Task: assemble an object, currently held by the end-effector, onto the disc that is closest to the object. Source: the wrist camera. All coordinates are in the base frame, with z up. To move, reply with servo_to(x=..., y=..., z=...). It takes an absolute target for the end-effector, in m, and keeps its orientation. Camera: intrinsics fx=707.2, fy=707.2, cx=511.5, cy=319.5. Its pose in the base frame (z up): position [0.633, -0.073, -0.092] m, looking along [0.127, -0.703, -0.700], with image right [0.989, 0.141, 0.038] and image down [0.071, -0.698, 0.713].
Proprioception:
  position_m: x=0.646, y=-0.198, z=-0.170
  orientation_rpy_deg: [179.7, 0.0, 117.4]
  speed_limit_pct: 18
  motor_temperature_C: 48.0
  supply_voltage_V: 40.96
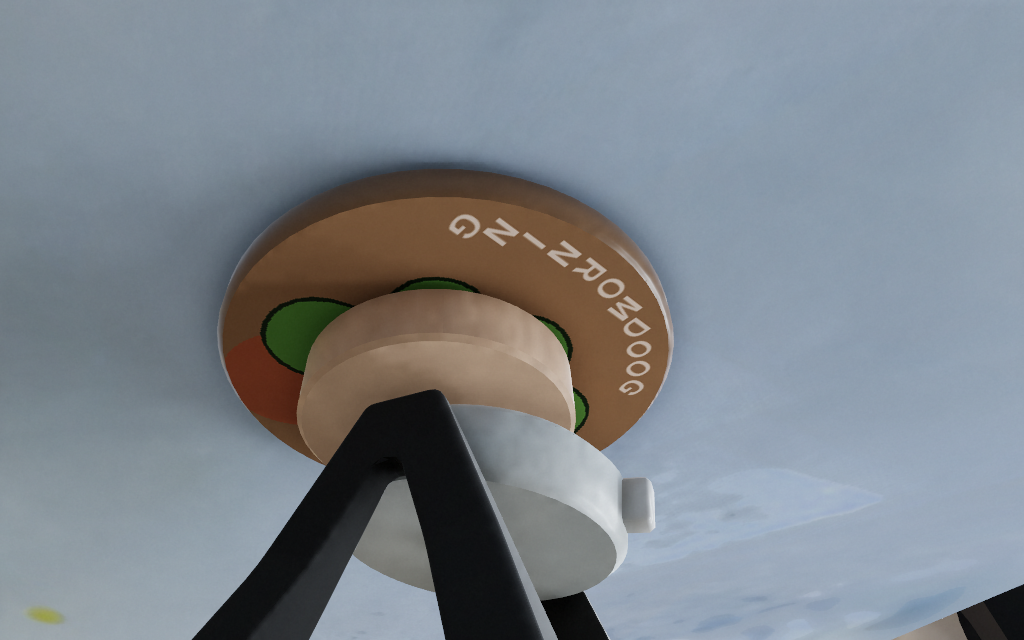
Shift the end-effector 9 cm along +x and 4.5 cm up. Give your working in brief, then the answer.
Now at x=0.646, y=-0.198, z=-0.170
Move by x=0.090, y=0.000, z=0.045
x: 0.646 + 0.090 = 0.736
y: -0.198 + 0.000 = -0.198
z: -0.170 + 0.045 = -0.125
So: servo_to(x=0.736, y=-0.198, z=-0.125)
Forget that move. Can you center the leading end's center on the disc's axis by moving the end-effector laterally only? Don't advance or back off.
servo_to(x=0.636, y=-0.195, z=-0.170)
